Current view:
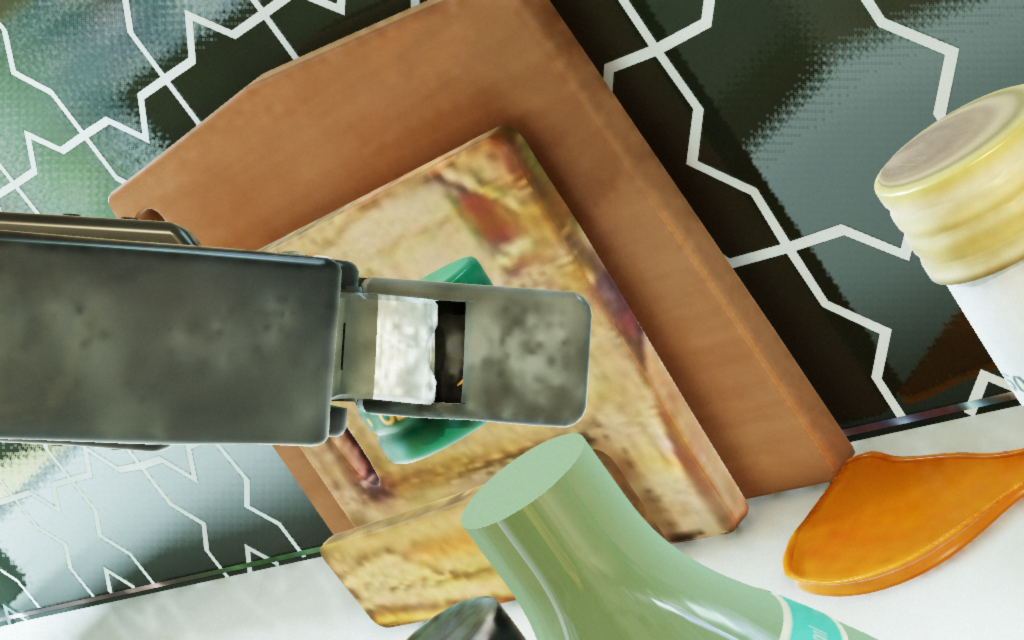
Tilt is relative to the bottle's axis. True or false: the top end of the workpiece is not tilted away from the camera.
False
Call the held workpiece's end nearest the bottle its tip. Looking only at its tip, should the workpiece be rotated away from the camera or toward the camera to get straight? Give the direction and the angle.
Away from the camera, 4.8°
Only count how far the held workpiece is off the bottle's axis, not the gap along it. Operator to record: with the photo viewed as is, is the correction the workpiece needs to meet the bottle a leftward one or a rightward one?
Rightward
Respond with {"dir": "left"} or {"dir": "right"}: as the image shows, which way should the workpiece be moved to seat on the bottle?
{"dir": "right"}
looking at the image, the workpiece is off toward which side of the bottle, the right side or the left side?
the left side
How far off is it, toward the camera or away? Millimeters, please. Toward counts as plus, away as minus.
-9.2 mm
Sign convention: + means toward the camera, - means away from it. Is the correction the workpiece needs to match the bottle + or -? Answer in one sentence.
The correction is +.
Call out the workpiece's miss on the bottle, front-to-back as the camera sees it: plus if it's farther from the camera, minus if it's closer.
+9.2 mm
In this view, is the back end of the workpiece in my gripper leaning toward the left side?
No
